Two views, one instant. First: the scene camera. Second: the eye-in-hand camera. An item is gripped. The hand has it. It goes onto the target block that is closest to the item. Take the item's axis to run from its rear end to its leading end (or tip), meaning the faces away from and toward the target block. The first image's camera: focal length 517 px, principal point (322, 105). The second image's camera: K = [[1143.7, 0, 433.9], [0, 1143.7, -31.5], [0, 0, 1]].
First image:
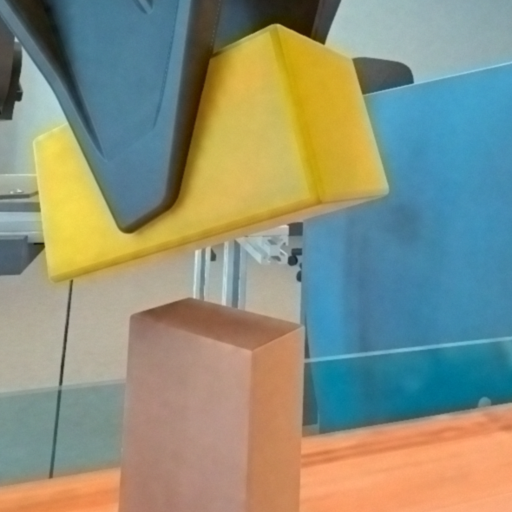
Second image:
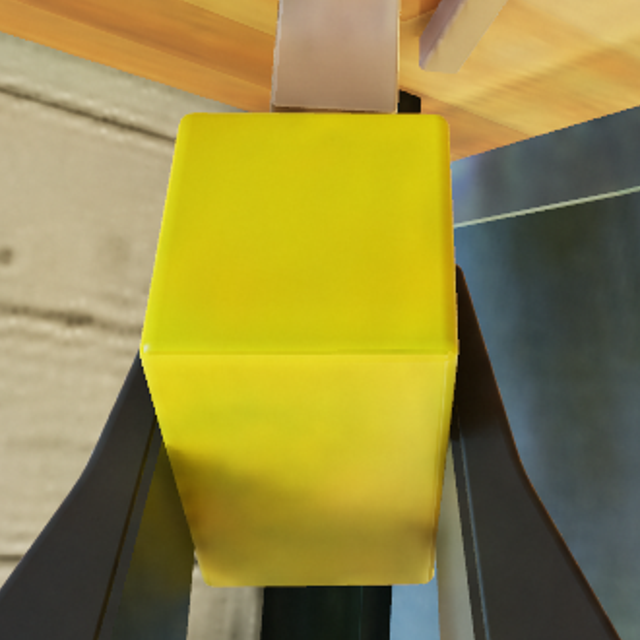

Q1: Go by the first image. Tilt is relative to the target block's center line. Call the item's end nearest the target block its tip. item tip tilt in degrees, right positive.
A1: 14
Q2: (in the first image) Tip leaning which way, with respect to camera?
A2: Toward the camera.
